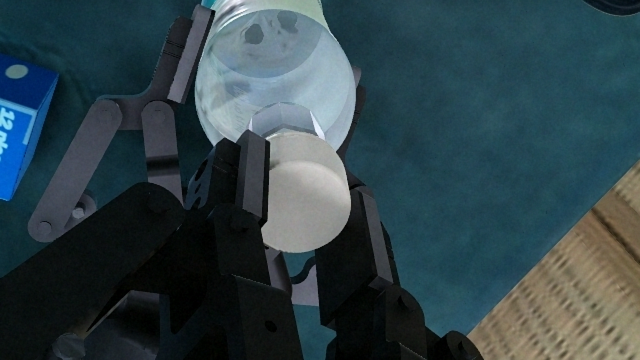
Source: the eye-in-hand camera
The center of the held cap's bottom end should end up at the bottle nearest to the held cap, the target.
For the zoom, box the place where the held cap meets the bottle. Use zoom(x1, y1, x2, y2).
zoom(200, 80, 380, 260)
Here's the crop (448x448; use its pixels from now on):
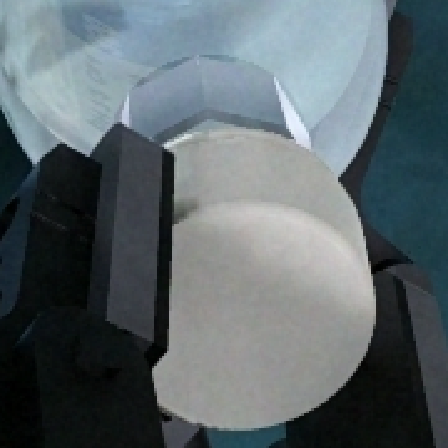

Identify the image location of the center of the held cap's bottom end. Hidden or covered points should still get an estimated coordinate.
[229, 238]

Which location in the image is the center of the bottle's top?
[218, 204]

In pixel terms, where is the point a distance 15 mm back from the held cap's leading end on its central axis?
[239, 306]

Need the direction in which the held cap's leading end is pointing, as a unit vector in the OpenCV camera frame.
[-0.11, -0.50, 0.86]

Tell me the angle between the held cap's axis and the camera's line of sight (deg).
30.3°

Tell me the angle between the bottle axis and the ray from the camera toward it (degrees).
29.7°

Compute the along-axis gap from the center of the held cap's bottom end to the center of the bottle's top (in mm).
3.0 mm

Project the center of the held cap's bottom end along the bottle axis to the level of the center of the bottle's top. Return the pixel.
[227, 226]

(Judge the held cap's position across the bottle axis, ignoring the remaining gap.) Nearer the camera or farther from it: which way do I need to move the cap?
Nearer the camera.

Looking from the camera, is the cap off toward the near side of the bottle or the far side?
Far side

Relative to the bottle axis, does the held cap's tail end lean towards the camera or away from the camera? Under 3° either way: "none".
none

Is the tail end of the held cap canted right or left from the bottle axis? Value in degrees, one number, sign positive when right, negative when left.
-1.2

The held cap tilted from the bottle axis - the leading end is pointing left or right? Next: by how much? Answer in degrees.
Right, 1.2°
